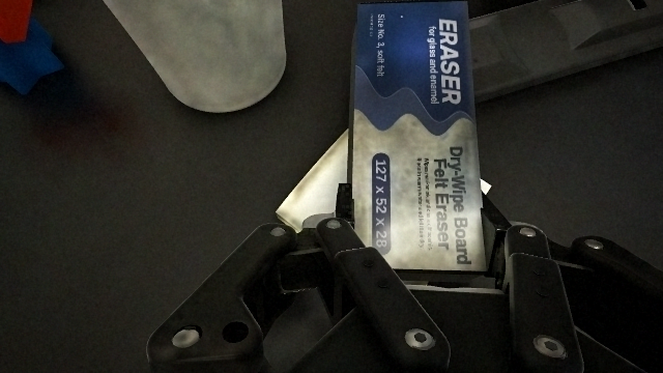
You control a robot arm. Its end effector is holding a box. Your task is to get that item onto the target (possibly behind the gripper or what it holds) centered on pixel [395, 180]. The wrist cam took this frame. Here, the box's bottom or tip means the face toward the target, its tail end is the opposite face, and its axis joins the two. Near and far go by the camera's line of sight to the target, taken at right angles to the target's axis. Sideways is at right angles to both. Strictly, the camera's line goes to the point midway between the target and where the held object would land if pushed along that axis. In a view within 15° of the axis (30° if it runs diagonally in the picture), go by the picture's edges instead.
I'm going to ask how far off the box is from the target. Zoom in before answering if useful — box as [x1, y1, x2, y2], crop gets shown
[230, 0, 580, 350]
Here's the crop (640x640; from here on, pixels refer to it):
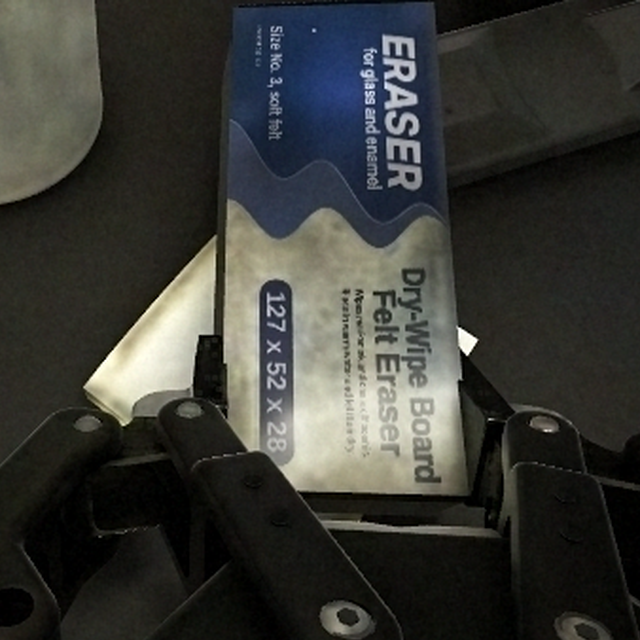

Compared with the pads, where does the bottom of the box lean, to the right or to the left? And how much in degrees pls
Right, 3.1 degrees

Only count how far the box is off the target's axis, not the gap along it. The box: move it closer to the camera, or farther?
Closer

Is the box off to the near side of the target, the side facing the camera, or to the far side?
far

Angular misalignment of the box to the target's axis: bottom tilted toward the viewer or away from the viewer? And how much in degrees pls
Away, 6.8 degrees

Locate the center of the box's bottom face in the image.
[315, 270]

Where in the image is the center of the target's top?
[303, 328]

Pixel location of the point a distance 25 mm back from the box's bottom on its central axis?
[326, 229]

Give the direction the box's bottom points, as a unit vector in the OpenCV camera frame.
[0.07, 0.30, 0.95]

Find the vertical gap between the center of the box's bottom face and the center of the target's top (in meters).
0.008 m

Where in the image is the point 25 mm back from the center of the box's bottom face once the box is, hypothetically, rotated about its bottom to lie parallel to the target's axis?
[334, 220]

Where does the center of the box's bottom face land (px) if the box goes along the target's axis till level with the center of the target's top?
[309, 284]
